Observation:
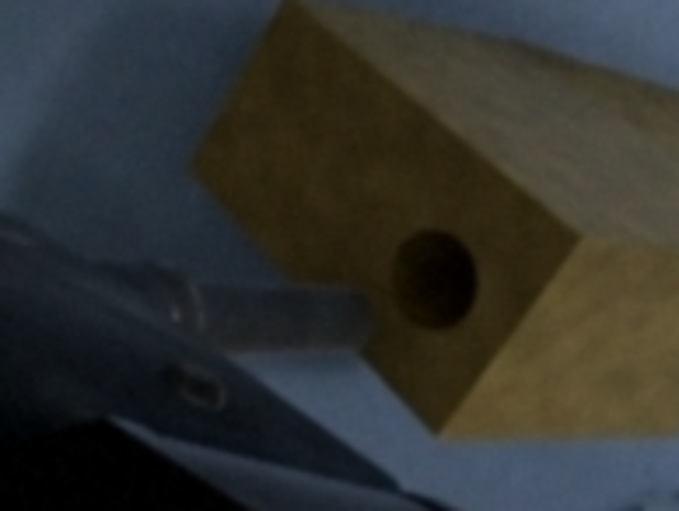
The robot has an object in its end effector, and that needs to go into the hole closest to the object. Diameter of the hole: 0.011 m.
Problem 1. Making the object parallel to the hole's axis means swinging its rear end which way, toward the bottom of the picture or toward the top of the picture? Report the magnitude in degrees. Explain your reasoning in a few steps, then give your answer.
Leading end at (351, 319)
20 mm back along its center line: (232, 318)
If it were straight, that would be at (209, 312)
The difference has a component of 4.6 px toward the bottom of the picture
At about 10.75 px/mm, that's 4.6 / 10.75 = 0.4 mm
Its rear end leans asin(0.4 / 20) = 1° that way, so its leading end points toward the top of the picture
So: 1° up

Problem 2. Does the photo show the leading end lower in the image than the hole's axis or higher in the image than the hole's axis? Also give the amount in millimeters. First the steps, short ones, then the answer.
Leading end at (351, 319), hole at (432, 280)
Gap along the axis ≈ 13.8 mm
Pushed straight in, it lands at (438, 323)
Its miss has a component of 42.9 px toward the bottom of the picture
Scale that way ≈ 9.38 px/mm
Offset = 42.9 / 9.38 = 4.6 mm
So: 4.6 mm lower

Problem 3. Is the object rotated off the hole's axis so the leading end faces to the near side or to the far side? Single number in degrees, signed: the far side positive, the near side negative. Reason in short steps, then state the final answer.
Leading end at (351, 319)
20 mm back along its center line: (232, 318)
If it were straight, that would be at (209, 312)
The difference has a component of 21.9 px to the near side
At about 7.8 px/mm, that's 21.9 / 7.8 = 2.8 mm
Its rear end leans asin(2.8 / 20) = 8° that way, so its leading end points to the far side
So: 8

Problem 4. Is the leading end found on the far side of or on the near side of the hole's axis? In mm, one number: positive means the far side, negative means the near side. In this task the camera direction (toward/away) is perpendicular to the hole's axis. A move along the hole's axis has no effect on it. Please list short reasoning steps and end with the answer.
Leading end at (351, 319), hole at (432, 280)
Gap along the axis ≈ 13.8 mm
Pushed straight in, it lands at (438, 323)
Its miss has a component of 5.4 px to the near side
Scale that way ≈ 8.04 px/mm
Offset = 5.4 / 8.04 = 0.7 mm
So: -0.7
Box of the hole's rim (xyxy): [390, 229, 477, 331]
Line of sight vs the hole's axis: 37°
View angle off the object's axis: 32°
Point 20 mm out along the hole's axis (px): (304, 270)
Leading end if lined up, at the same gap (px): (346, 273)
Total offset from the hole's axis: 4.6 mm
